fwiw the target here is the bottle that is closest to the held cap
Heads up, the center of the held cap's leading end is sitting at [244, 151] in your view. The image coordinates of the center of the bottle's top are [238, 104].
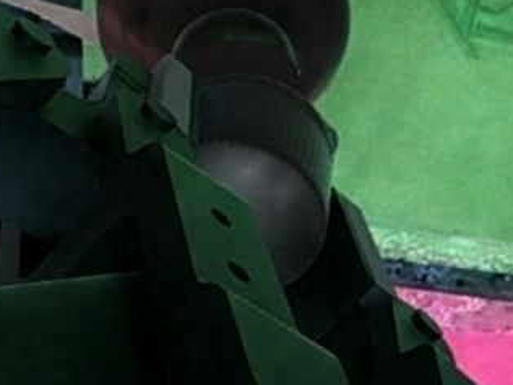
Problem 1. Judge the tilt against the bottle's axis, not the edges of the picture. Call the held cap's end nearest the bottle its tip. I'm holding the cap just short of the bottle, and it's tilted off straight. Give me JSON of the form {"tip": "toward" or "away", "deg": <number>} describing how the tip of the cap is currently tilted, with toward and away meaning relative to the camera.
{"tip": "toward", "deg": 4}
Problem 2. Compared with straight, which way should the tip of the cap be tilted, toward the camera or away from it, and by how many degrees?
Away from the camera, 4°
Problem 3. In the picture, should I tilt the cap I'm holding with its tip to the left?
Yes
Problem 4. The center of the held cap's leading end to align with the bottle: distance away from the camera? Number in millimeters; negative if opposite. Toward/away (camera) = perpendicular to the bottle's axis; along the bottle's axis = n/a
-0.6
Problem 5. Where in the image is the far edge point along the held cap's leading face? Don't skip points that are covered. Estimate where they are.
[258, 223]
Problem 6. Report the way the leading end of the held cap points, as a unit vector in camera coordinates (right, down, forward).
[0.10, -0.53, 0.84]
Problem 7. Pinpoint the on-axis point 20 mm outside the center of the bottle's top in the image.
[246, 148]
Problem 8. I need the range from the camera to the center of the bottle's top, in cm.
18.0 cm
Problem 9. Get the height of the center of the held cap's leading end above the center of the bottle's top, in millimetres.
19.8 mm
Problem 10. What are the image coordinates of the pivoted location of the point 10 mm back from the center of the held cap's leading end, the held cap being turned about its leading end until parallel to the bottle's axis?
[249, 177]
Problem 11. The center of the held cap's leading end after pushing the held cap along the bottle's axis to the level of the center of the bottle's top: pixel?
[236, 107]
